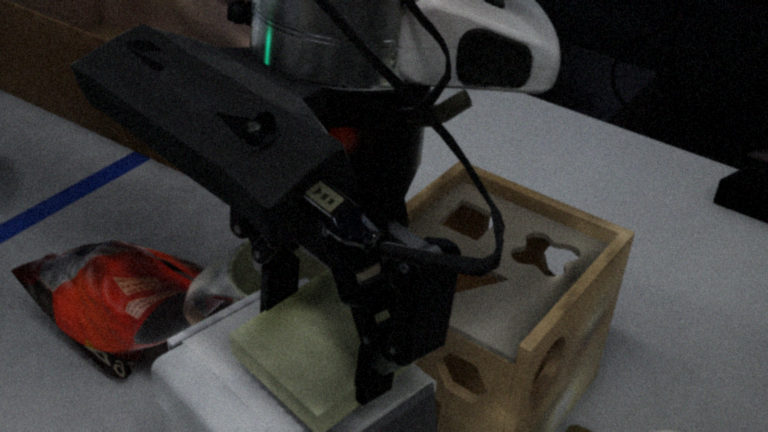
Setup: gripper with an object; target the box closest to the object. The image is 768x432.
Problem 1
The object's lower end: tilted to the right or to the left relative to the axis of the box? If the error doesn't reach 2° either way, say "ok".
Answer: Right
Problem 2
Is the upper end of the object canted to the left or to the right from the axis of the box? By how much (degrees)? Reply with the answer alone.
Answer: Left, 5°
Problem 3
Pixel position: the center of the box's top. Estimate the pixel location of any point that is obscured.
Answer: (293, 366)
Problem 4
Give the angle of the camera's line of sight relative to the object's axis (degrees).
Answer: 41°
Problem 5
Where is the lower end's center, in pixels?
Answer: (328, 353)
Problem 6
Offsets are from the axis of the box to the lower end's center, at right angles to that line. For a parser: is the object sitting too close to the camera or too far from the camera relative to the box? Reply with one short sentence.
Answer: It is too close to the camera.
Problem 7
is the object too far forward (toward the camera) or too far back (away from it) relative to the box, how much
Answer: too far forward, 5.3 mm
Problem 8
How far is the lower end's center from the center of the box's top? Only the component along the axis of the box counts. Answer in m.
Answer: 0.0144 m
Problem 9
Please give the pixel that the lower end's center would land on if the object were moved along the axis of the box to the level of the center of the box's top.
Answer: (328, 371)
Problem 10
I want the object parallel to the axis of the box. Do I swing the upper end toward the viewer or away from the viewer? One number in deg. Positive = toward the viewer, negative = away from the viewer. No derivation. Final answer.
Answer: -3
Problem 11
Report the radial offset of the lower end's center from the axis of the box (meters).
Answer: 0.0205 m
